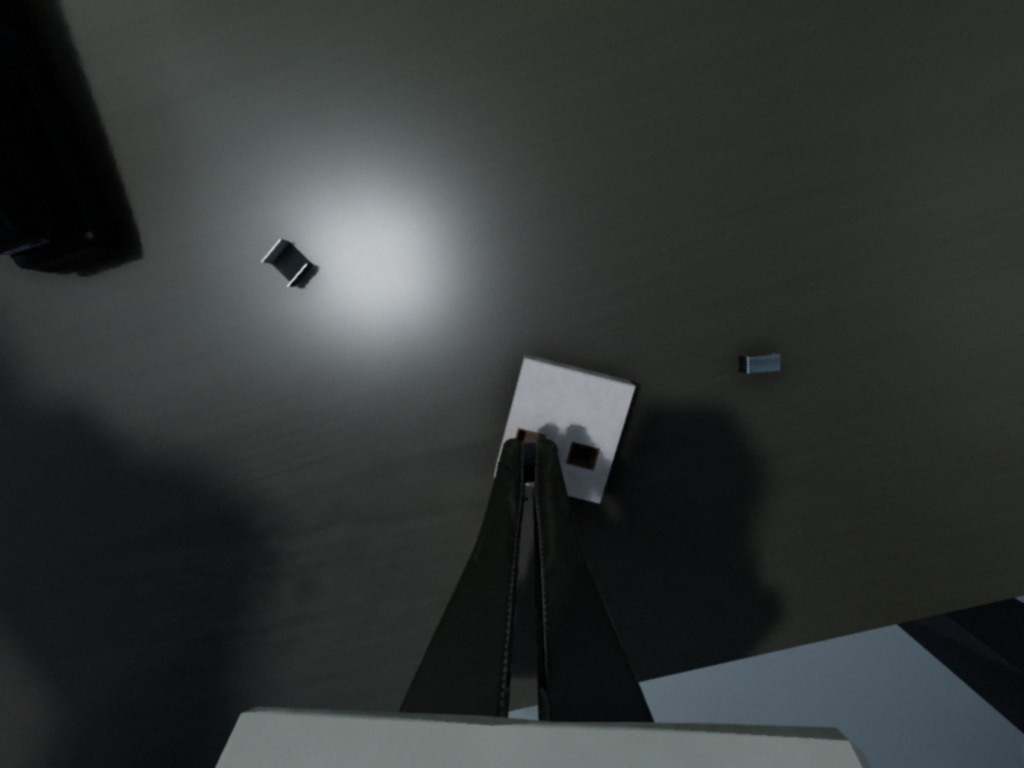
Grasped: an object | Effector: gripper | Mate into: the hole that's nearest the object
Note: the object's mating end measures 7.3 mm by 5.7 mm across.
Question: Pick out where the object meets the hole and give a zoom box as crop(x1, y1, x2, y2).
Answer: crop(480, 390, 580, 490)
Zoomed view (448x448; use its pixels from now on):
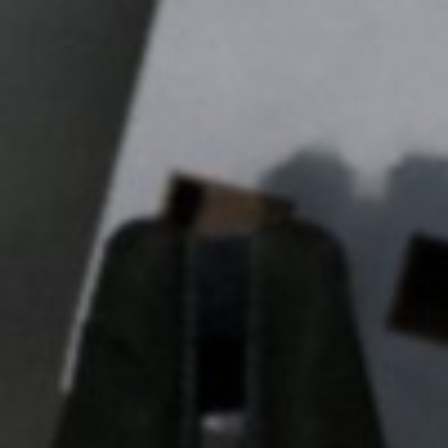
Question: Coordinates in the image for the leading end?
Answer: (222, 268)
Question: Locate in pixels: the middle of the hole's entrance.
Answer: (220, 235)
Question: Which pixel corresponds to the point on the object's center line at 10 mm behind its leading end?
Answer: (220, 355)
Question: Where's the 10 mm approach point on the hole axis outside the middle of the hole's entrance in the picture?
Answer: (220, 277)
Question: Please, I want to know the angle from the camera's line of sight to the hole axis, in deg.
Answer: 17
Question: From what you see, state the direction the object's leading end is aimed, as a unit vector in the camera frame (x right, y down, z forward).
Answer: [0.04, -0.42, 0.91]
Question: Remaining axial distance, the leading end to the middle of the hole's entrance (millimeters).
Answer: 17.9 mm
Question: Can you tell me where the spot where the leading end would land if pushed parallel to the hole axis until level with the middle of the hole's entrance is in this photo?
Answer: (221, 194)
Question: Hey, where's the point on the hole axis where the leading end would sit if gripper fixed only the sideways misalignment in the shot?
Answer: (220, 314)
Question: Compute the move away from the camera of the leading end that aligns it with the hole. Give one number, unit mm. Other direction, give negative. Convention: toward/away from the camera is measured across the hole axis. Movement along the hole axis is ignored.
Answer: 3.3
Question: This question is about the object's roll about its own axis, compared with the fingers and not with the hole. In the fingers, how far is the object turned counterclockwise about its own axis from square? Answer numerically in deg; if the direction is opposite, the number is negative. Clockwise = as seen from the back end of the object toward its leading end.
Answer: 12
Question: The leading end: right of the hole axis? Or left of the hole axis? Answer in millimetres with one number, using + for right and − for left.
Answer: 0.1
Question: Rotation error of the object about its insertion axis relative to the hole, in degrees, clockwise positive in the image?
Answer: -25
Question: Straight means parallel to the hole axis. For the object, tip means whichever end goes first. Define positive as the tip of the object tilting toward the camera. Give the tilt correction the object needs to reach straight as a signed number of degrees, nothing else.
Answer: -15
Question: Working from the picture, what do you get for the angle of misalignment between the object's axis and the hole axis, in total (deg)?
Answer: 15
